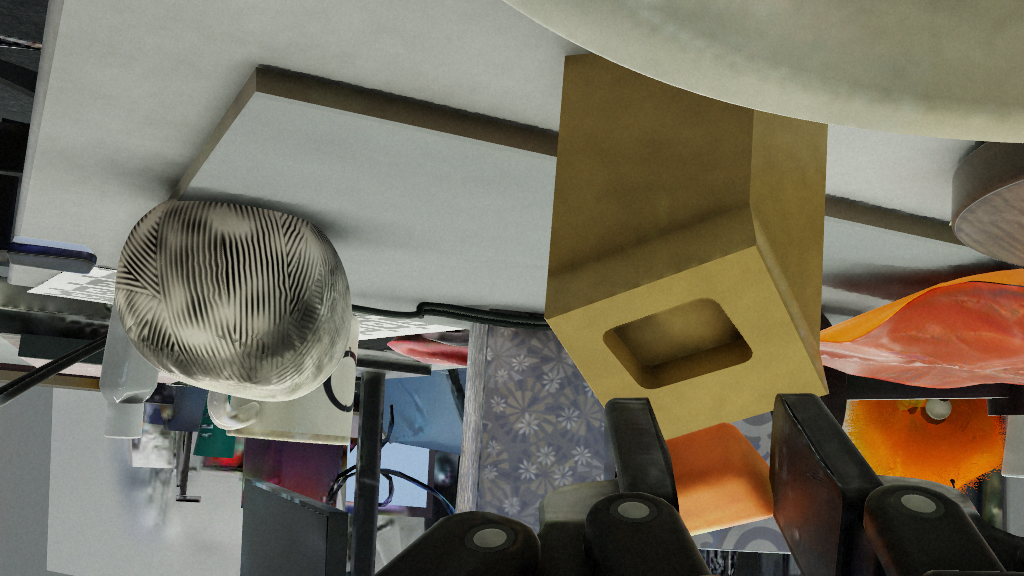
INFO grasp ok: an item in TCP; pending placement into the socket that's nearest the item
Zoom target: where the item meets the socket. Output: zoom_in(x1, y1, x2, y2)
zoom_in(550, 150, 940, 540)
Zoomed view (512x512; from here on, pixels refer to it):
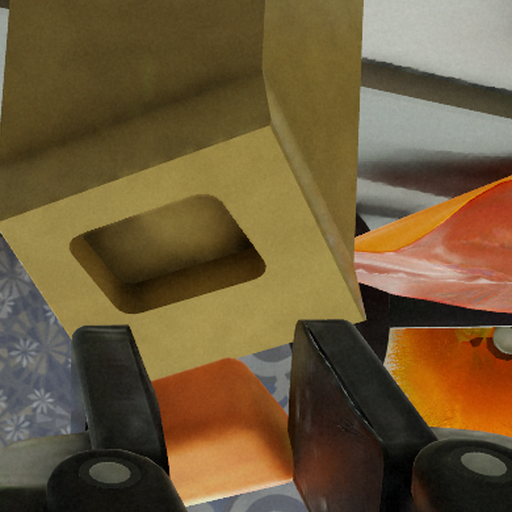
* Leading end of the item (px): (193,401)
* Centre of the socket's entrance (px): (167,257)
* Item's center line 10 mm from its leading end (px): (199,461)
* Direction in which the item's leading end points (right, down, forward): [0.06, -0.67, 0.74]
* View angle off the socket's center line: 42°
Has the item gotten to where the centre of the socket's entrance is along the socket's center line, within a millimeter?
No
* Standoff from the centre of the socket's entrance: 29.7 mm
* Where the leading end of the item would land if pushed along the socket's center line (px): (181,256)
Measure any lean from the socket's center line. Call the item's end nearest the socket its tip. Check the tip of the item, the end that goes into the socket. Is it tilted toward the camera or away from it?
Toward the camera
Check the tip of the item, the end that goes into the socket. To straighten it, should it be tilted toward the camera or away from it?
Away from it
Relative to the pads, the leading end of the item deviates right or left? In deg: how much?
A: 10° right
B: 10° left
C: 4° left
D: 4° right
D
